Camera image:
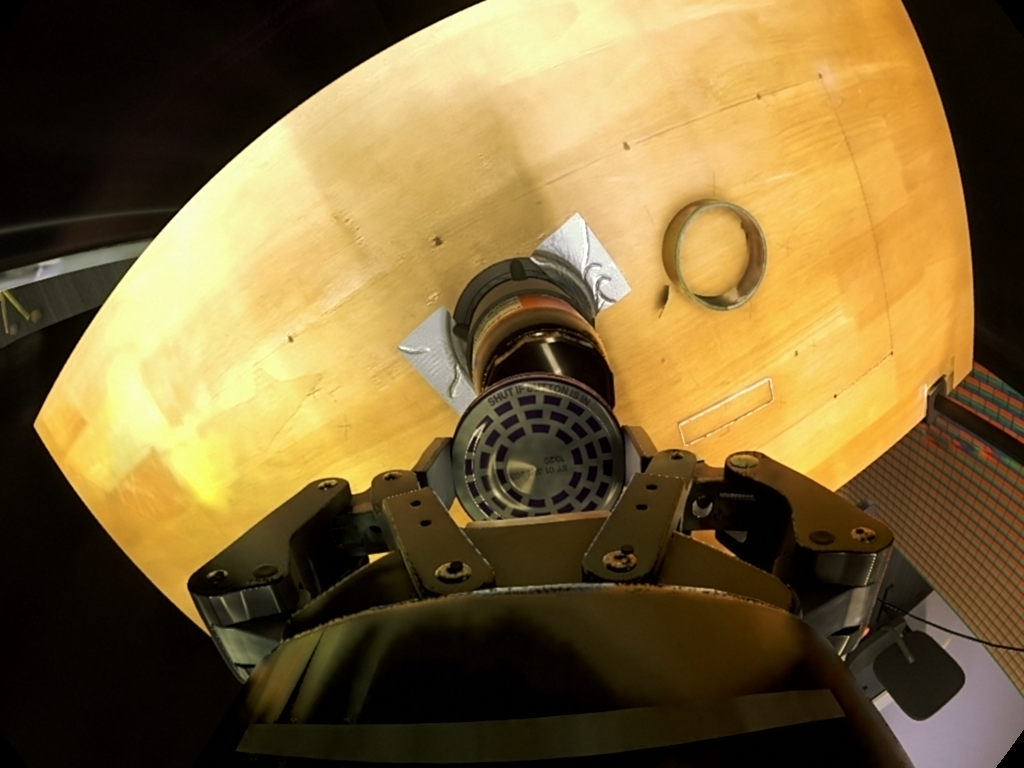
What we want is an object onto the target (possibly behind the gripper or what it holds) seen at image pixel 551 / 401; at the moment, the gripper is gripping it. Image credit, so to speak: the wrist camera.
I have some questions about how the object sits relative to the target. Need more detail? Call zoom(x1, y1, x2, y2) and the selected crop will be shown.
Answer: zoom(350, 290, 720, 660)
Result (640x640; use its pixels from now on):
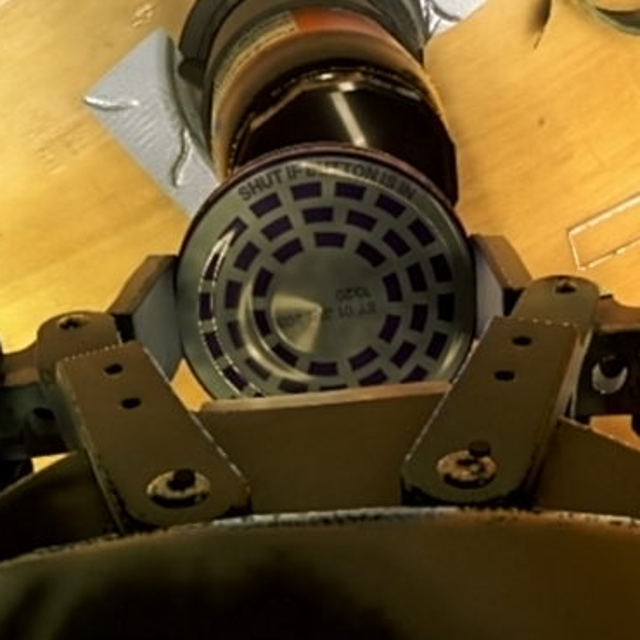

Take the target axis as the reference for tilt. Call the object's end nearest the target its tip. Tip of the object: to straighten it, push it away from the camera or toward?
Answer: Toward

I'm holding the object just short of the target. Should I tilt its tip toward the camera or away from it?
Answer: Toward the camera.

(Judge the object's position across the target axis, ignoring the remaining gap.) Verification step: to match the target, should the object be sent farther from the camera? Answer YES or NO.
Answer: NO

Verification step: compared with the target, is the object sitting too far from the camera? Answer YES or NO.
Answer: YES

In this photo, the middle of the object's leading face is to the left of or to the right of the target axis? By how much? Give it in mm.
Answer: 12.0 mm left

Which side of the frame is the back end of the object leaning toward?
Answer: Left

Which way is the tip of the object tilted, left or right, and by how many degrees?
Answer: Right, 2 degrees
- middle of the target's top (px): [348, 192]
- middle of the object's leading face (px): [326, 295]
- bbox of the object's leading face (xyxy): [175, 143, 477, 431]
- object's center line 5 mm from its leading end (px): [326, 302]
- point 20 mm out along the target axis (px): [361, 227]
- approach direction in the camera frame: [-0.07, -0.37, 0.93]
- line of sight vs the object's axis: 17°
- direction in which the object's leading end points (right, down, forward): [0.05, -0.12, 0.99]
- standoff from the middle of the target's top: 36.2 mm
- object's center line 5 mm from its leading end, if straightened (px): [328, 308]
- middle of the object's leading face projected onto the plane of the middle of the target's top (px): [309, 221]
